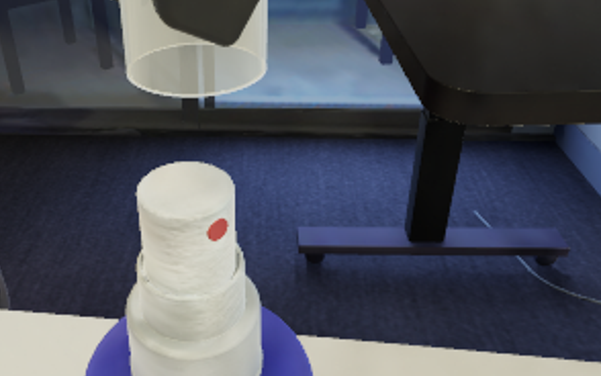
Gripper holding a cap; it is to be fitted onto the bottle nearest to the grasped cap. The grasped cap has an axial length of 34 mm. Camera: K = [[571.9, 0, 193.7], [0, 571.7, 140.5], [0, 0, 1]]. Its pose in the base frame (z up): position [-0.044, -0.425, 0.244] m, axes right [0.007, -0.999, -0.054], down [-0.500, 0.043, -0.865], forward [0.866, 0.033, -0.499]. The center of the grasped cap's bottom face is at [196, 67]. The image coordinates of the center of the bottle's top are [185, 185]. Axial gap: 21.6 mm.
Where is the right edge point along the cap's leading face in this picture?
[266, 64]
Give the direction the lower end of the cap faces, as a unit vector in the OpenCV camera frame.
[0.04, 0.87, 0.50]
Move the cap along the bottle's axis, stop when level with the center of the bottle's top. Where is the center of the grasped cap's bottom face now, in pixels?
[202, 180]
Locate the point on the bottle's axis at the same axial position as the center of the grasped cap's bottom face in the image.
[176, 72]
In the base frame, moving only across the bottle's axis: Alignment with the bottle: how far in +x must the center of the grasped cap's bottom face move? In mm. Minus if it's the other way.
-2
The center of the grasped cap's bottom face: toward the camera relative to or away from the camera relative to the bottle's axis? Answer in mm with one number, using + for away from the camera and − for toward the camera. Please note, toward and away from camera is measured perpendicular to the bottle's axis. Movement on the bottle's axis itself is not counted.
1
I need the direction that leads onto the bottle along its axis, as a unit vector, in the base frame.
[0.00, 0.00, -1.00]
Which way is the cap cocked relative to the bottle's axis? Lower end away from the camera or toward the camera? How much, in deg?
Toward, 0.1°
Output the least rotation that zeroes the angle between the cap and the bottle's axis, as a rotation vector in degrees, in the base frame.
[-1, 0, 0]
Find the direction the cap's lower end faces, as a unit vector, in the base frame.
[0.00, 0.01, -1.00]
